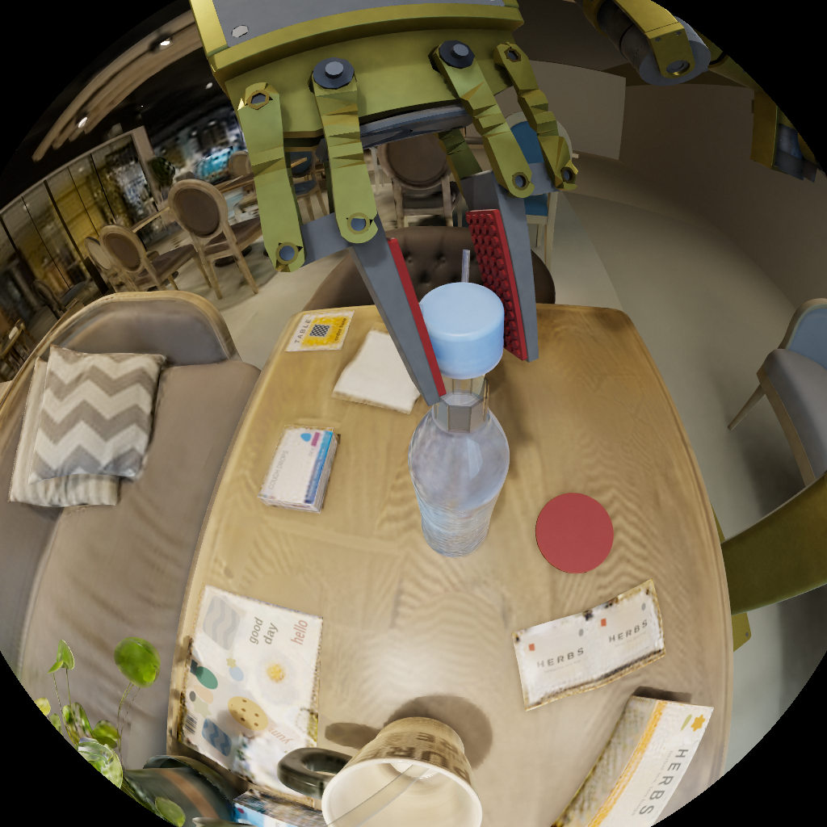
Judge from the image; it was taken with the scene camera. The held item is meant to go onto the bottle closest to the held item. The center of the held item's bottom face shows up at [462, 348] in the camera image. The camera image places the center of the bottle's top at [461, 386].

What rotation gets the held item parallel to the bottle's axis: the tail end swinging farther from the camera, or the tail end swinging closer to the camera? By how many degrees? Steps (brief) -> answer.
If it were straight, the held item would be seen about 49° from end-on
It's seen about 42° from end-on
Its tail end leans 49 - 42 = 7° closer to the camera, so its leading end points farther from the camera
Final answer: 7° farther

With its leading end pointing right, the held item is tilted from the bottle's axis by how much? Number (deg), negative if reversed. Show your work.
Leading end at [462, 348]
20 mm back along its center line: [460, 311]
If it were straight, that would be at [463, 307]
The difference has a component of 3.3 px left
At about 2.82 px/mm, that's 3.3 / 2.82 = 1.2 mm
Its tail end leans asin(1.2 / 20) = 3° that way, so its leading end points right
Final answer: +3

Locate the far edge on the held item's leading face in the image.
[462, 321]

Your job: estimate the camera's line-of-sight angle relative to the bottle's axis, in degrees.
42

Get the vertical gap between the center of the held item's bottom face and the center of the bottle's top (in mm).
22.6

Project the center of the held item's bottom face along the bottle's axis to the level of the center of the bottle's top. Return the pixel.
[462, 386]
